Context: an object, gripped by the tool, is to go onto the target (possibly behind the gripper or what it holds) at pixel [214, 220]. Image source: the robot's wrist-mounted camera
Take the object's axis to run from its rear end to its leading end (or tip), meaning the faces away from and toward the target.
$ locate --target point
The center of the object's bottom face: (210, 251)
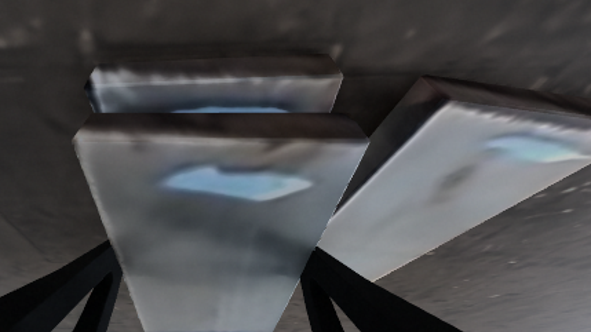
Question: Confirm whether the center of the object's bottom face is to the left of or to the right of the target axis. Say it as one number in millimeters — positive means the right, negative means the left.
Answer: -1.8
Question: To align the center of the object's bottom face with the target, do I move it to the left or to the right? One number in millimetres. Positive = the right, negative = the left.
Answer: 1.8
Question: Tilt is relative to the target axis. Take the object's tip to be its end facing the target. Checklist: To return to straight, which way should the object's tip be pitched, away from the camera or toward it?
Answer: The tip should be pitched 7° toward the camera.
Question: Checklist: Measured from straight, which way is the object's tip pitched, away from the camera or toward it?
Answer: The tip is pitched 7° away from the camera.
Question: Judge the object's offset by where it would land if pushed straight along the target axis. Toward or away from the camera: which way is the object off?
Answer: Away from the camera
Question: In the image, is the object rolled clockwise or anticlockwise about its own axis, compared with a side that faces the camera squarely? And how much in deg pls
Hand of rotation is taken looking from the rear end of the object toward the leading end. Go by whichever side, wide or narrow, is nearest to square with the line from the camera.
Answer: 0°
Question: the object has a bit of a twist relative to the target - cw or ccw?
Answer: cw
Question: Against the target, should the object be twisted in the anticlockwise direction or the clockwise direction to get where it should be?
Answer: anticlockwise
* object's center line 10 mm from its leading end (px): (209, 271)
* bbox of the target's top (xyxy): [73, 75, 346, 276]
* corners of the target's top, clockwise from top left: (73, 83), (346, 75), (272, 276), (162, 276)
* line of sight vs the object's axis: 59°
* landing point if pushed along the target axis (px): (210, 224)
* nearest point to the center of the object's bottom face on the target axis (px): (214, 247)
